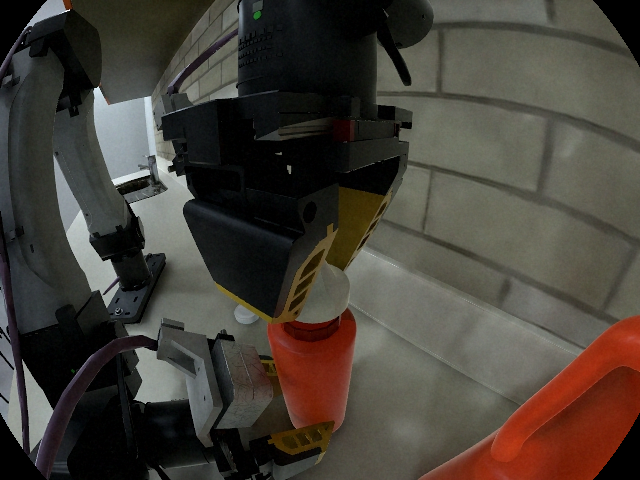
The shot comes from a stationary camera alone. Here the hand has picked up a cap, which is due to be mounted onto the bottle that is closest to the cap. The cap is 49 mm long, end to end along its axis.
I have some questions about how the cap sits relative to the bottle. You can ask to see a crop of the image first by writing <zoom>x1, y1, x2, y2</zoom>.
<zoom>250, 230, 390, 370</zoom>
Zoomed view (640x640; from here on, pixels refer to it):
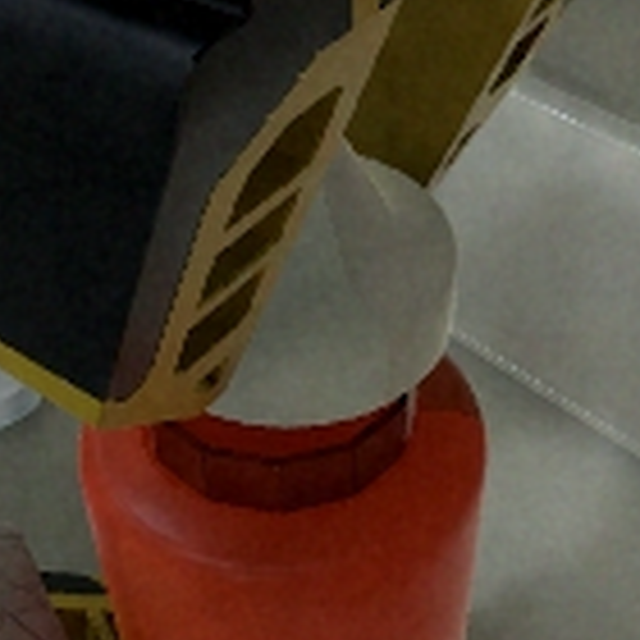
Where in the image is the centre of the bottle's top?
(277, 360)
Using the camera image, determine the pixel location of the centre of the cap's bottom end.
(292, 313)
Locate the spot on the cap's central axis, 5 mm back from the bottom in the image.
(290, 283)
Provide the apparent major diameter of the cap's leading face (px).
322 px
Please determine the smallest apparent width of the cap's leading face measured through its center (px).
215 px
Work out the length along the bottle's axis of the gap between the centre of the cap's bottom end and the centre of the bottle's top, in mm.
3.3 mm
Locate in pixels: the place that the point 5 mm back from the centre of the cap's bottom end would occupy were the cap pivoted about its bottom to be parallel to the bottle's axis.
(291, 283)
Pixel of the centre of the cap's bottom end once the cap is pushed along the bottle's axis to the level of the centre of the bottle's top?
(292, 333)
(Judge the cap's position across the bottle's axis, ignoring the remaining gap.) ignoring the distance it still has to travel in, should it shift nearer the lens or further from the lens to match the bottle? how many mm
nearer the lens, 5.0 mm
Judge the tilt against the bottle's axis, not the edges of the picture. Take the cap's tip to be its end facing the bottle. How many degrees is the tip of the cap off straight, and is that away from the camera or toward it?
2°, away from the camera
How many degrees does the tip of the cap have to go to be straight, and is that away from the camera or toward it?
2°, toward the camera
